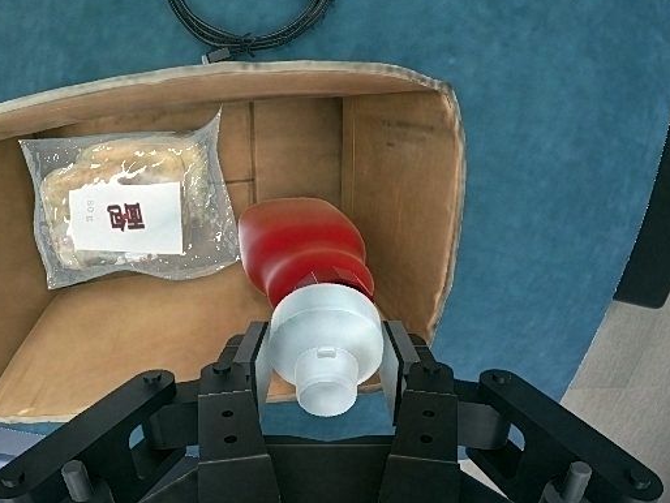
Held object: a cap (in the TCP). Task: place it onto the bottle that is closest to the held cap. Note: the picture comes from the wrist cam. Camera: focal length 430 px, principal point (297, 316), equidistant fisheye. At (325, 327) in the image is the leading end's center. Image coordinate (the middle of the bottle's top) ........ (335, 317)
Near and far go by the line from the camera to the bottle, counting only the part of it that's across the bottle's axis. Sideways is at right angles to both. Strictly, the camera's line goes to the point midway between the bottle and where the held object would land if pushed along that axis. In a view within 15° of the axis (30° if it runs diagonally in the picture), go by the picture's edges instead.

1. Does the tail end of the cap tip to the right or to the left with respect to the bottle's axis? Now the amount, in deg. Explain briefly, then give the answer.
Leading end at (325, 327)
30 mm back along its center line: (326, 386)
If it were straight, that would be at (345, 373)
The difference has a component of 23.4 px to the left
At about 3.08 px/mm, that's 23.4 / 3.08 = 7.6 mm
Its tail end leans asin(7.6 / 30) = 15° that way, so its leading end points to the right
=> 15° left

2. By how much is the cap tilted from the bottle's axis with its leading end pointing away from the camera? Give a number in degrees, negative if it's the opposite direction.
-6

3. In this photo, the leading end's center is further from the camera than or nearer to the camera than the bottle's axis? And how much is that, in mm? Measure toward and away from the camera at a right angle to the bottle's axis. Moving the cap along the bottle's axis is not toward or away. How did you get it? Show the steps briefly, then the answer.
Leading end at (325, 327), bottle at (335, 317)
Gap along the axis ≈ 15.3 mm
Pushed straight on, it lands at (317, 309)
Its miss has a component of 14.8 px nearer to the camera
Scale that way ≈ 2.08 px/mm
Offset = 14.8 / 2.08 = 7.1 mm
=> 7.1 mm nearer
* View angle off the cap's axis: 41°
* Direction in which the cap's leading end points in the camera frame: [0.04, -0.63, 0.78]
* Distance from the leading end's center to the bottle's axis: 8.8 mm
